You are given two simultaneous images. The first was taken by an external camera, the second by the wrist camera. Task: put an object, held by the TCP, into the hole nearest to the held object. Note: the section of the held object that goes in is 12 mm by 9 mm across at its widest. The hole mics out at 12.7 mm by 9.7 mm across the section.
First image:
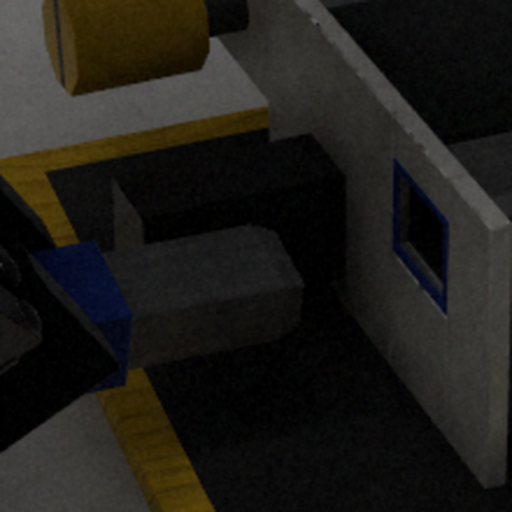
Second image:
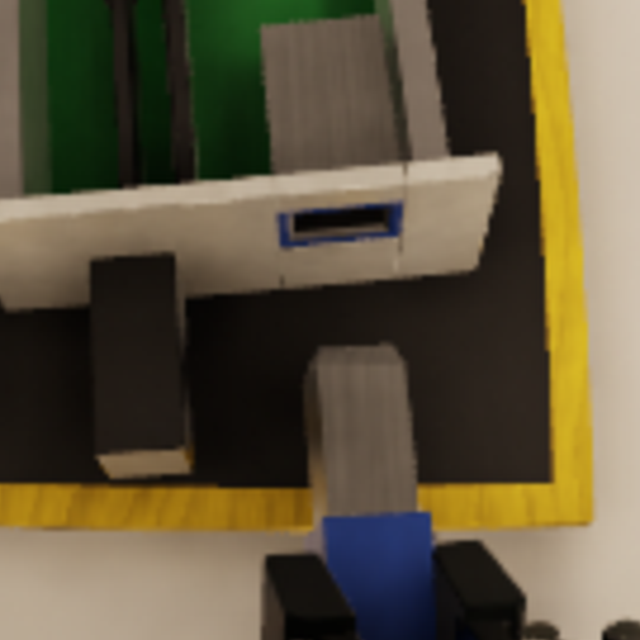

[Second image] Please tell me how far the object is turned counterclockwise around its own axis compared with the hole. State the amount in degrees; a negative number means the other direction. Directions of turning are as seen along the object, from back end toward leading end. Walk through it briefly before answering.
Across its leading end, its midline runs from (310, 355) to (391, 352)
Matched to the hole, that would run from (309, 358) to (392, 349)
So it's rolled about 12° clockwise
=> -12
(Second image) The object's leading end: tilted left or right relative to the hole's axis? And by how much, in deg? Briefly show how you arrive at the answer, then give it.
Leading end at (351, 354)
30 mm back along its center line: (370, 577)
If it were straight, that would be at (368, 578)
The difference has a component of 2.0 px right
At about 7.89 px/mm, that's 2.0 / 7.89 = 0.3 mm
Its back end leans asin(0.3 / 30) = 1° that way, so its leading end points left
=> 1° left
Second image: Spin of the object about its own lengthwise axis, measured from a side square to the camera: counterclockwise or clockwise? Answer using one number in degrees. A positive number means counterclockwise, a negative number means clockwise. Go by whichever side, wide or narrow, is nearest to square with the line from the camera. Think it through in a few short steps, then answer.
Across its leading end, its midline runs from (310, 355) to (391, 352)
Square to the camera, that would run from (309, 358) to (392, 349)
So it's rolled about 14° clockwise
=> -14
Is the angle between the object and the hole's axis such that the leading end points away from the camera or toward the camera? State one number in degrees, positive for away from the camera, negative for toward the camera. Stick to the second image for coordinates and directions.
2
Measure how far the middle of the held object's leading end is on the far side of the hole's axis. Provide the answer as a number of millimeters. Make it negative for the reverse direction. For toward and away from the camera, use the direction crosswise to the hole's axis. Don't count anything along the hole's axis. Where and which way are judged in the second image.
1.8
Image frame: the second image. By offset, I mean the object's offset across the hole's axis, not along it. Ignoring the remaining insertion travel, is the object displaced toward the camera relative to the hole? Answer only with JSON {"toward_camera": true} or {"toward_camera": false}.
{"toward_camera": false}
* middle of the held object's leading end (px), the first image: (287, 277)
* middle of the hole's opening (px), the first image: (418, 235)
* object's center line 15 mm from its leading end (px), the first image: (172, 300)
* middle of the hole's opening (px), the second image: (340, 225)
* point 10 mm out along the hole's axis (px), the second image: (347, 295)
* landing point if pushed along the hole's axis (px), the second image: (339, 230)
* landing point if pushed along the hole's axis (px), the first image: (418, 247)
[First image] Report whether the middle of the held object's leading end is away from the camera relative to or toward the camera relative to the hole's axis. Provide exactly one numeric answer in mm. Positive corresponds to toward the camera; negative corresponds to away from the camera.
-1.1
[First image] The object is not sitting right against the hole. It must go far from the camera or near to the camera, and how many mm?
Near to the camera, by 1.1 mm.
